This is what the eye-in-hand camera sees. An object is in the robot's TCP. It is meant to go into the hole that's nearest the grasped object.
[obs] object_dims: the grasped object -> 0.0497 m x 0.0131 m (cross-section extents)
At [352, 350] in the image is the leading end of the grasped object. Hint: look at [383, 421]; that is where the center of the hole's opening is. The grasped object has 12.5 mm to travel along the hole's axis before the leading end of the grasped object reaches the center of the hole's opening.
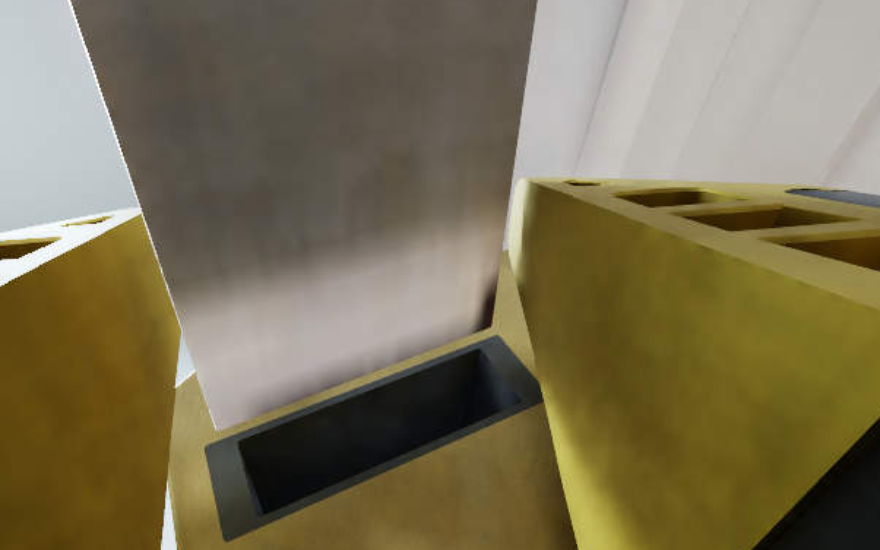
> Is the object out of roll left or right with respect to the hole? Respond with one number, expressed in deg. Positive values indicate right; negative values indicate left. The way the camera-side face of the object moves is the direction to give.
1
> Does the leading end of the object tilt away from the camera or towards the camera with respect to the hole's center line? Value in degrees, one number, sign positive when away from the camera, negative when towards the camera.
-6
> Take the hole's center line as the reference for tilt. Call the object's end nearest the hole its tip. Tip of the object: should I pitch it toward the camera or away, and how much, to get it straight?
Away, 6°
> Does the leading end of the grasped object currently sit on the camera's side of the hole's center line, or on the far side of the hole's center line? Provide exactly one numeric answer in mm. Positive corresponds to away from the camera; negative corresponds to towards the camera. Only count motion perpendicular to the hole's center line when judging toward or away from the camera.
6.3
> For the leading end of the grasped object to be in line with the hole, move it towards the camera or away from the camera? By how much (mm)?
6.3 mm towards
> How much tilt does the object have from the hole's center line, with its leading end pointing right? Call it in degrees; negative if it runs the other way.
1
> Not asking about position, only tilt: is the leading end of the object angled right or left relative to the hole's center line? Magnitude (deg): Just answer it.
1° right
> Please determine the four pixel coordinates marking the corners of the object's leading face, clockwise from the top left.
[201, 374], [452, 288], [492, 328], [216, 434]
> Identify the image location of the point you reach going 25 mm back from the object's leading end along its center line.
[342, 226]
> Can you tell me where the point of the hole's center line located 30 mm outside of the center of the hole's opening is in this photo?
[385, 306]
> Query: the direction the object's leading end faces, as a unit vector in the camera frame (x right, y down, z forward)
[0.04, 0.82, 0.57]
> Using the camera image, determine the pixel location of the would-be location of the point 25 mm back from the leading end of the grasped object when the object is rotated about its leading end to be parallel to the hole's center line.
[346, 237]
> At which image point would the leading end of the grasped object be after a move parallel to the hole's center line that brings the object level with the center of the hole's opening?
[354, 392]
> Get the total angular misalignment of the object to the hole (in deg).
7
